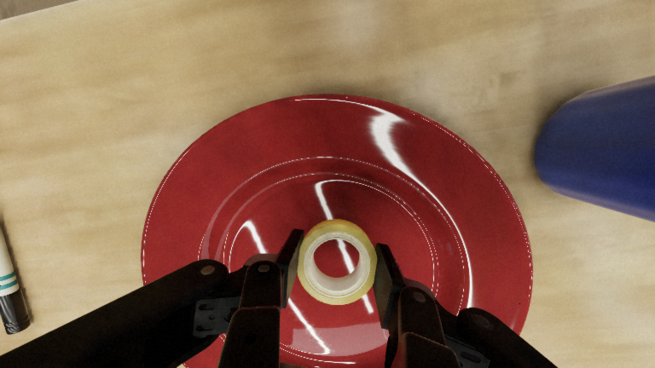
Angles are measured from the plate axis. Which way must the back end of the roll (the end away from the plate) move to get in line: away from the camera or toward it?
Away from the camera

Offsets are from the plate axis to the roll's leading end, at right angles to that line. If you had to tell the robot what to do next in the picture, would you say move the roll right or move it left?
I'd say move it left.

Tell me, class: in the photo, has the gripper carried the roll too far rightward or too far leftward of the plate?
It has carried it too far rightward.

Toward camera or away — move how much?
36 mm away from the camera.

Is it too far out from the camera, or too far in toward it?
Too far in toward the camera, 36 mm.

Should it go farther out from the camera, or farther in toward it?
Farther out from the camera, 36 mm.
